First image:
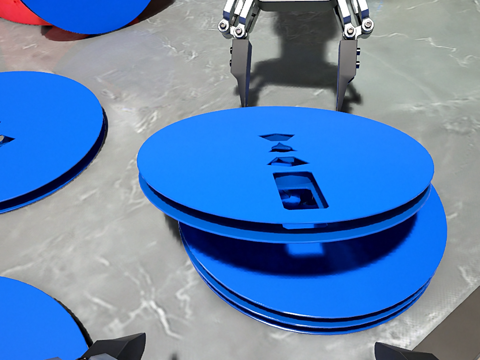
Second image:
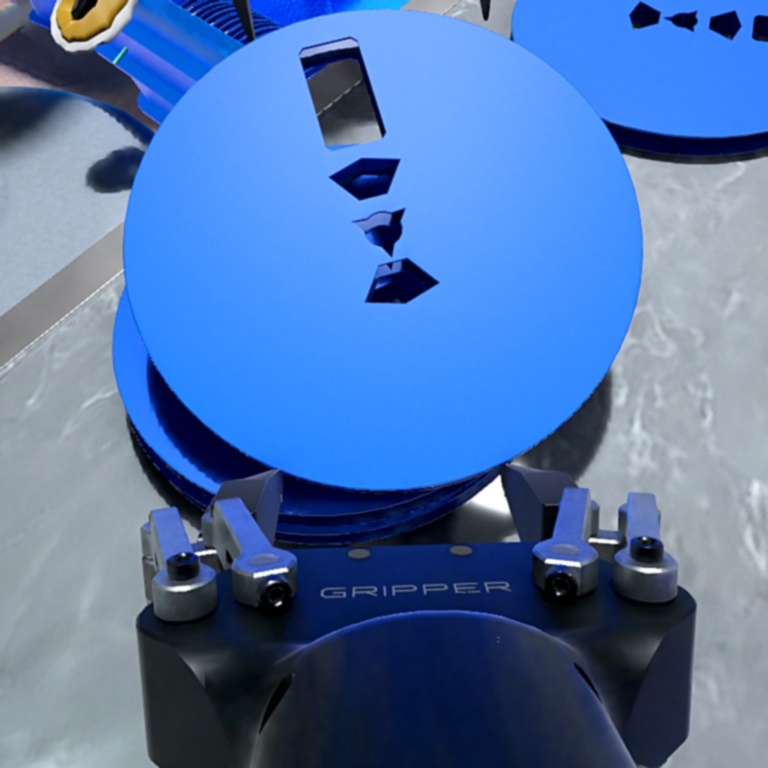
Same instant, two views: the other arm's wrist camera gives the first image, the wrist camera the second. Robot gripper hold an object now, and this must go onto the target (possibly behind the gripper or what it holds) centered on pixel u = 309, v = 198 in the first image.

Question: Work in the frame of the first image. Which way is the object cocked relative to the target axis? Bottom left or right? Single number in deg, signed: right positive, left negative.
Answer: 5

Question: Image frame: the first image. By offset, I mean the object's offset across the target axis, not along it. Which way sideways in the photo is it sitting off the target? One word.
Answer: left

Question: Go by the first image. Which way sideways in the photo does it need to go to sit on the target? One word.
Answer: right

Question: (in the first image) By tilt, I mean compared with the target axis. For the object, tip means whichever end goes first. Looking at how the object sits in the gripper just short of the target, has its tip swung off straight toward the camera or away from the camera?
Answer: Its tip has swung 17° toward the camera.

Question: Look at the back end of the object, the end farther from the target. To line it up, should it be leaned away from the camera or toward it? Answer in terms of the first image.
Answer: Toward it
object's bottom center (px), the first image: (281, 165)
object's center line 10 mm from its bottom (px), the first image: (281, 150)
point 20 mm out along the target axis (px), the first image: (313, 176)
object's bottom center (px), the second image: (383, 243)
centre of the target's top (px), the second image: (335, 299)
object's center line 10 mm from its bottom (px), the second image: (383, 231)
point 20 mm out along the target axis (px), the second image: (327, 265)
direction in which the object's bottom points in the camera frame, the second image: [0.00, 0.23, 0.97]
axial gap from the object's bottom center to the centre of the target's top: 0.028 m
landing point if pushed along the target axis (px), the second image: (389, 291)
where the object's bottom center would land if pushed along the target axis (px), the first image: (278, 195)

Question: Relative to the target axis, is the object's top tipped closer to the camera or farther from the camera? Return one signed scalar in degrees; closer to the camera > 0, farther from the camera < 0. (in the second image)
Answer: 18

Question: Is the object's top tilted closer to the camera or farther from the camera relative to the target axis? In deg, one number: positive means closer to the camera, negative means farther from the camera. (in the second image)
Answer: 18
